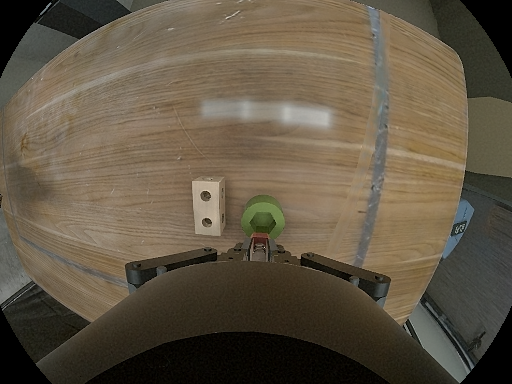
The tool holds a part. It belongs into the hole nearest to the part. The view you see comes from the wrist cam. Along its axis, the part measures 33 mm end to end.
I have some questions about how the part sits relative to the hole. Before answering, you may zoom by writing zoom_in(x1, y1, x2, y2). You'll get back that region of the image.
zoom_in(200, 190, 300, 290)
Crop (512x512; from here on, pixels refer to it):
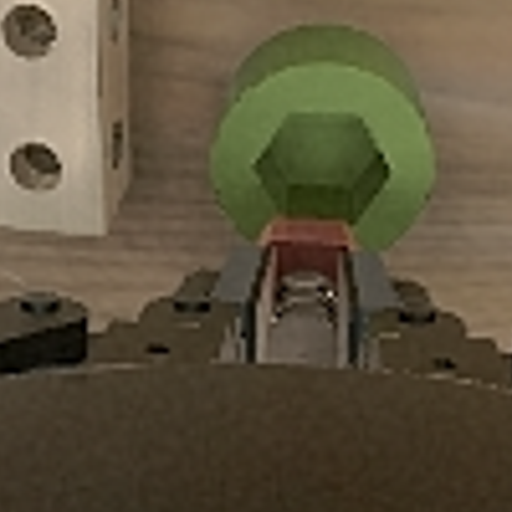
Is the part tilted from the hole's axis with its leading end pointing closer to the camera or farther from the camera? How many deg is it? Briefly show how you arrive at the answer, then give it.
If it were straight, the part would be seen about 30° from end-on
It's seen about 23° from end-on
Its tail end leans 30 - 23 = 7° closer to the camera, so its leading end points farther from the camera
Answer: 7° farther
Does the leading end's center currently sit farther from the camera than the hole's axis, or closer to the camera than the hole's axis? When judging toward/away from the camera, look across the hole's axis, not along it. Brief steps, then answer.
Leading end at (305, 274), hole at (322, 170)
Gap along the axis ≈ 22.8 mm
Pushed straight in, it lands at (308, 219)
Its miss has a component of 49.5 px farther from the camera
Scale that way ≈ 4.35 px/mm
Offset = 49.5 / 4.35 = 11.4 mm
Answer: farther
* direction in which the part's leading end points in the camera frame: [0.04, -0.13, 0.99]
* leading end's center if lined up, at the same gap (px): (321, 221)
